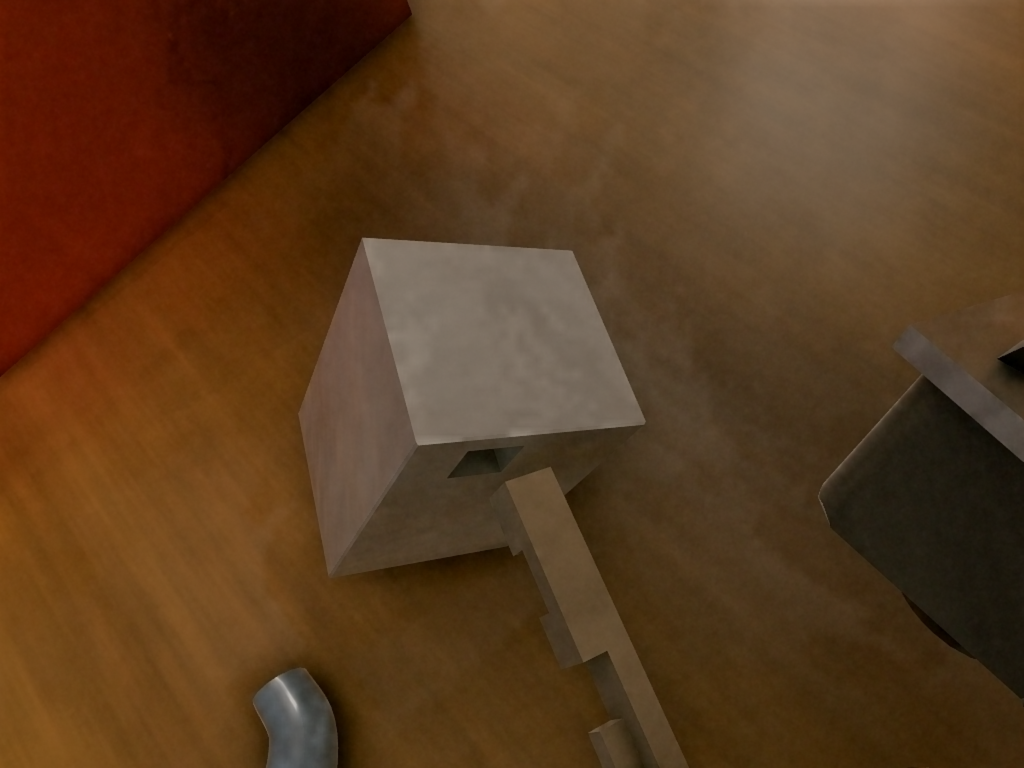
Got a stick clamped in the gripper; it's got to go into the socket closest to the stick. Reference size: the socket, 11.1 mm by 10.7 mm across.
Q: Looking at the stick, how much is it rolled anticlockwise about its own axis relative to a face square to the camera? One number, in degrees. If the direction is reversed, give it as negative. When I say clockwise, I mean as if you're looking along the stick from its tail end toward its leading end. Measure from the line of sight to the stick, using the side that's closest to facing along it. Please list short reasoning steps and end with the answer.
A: Across its leading end, its midline runs from (496, 490) to (541, 475)
Square to the camera, that would run from (495, 493) to (543, 472)
So it's rolled about 27° clockwise
=> -27

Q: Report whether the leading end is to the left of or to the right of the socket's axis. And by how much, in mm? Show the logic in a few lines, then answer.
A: Leading end at (519, 482), socket at (485, 462)
Gap along the axis ≈ 5.2 mm
Pushed straight in, it lands at (510, 456)
Its miss has a component of 25.9 px to the right
Scale that way ≈ 5.63 px/mm
Offset = 25.9 / 5.63 = 4.6 mm
=> right, 4.6 mm

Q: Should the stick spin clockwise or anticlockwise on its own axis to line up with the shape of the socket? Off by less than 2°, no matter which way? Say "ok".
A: clockwise

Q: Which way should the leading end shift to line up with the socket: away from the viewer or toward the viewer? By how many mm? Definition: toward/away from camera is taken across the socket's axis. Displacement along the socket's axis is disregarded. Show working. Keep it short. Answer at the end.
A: Leading end at (519, 482), socket at (485, 462)
Gap along the axis ≈ 5.2 mm
Pushed straight in, it lands at (510, 456)
Its miss has a component of 2.2 px away from the viewer
Scale that way ≈ 1.99 px/mm
Offset = 2.2 / 1.99 = 1.1 mm
=> toward, 1.1 mm

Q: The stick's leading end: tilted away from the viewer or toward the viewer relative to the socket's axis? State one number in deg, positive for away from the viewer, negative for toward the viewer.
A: -7

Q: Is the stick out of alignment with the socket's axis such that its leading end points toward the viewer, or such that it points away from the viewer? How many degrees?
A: toward, 7°

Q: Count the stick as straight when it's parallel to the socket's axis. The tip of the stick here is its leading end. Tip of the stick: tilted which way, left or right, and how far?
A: 6° to the left

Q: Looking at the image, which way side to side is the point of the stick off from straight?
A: Left
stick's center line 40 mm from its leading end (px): (620, 712)
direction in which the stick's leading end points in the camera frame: [-0.40, -0.86, 0.31]
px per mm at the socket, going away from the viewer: 2.0
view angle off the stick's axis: 79°
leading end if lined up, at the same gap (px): (493, 488)
